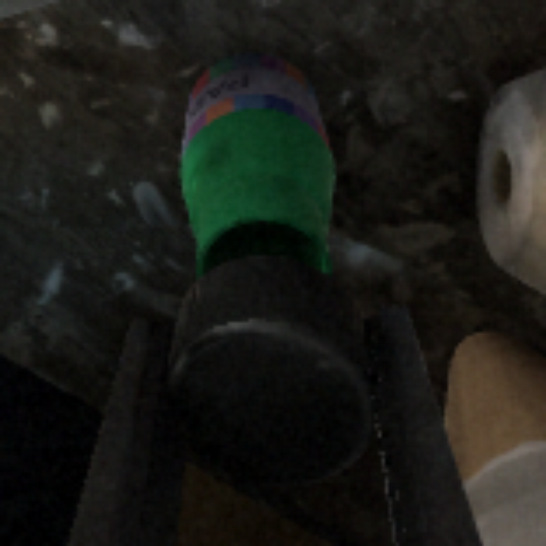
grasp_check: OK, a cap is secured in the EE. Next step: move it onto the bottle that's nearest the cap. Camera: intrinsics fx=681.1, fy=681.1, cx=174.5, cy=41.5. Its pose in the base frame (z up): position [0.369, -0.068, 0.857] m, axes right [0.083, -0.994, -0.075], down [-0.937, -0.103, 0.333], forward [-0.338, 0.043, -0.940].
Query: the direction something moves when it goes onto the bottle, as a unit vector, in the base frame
[0.00, 0.00, -1.00]
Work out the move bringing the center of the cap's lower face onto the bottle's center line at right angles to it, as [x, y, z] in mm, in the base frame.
[2.1, 1.0, 0.0]
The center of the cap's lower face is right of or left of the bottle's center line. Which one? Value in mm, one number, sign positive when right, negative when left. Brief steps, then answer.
Leading end at x=271, y=334, bottle at x=263, y=273
Gap along the axis ≈ 14.8 mm
Pushed straight on, it lands at x=267, y=282
Its miss has a component of 2.7 px right
Scale that way ≈ 4.85 px/mm
Offset = 2.7 / 4.85 = 0.6 mm
So: 0.6
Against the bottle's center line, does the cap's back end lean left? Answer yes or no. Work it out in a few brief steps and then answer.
Leading end at x=271, y=334
10 mm back along its center line: x=269, y=376
If it were straight, that would be at x=274, y=377
The difference has a component of 5.2 px left
At about 5.79 px/mm, that's 5.2 / 5.79 = 0.9 mm
Its back end leans asin(0.9 / 10) = 5° that way, so its leading end points right
So: Yes
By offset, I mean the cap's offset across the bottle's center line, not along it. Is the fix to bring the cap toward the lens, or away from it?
Toward the lens, 2.2 mm.
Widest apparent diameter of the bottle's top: 137 px
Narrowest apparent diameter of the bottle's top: 111 px
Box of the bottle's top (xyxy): [196, 215, 332, 328]
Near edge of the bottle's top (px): x=259, y=214
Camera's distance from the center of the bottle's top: 15.0 cm
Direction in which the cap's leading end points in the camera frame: [0.17, -0.32, 0.93]
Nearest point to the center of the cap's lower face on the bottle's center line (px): x=267, y=325
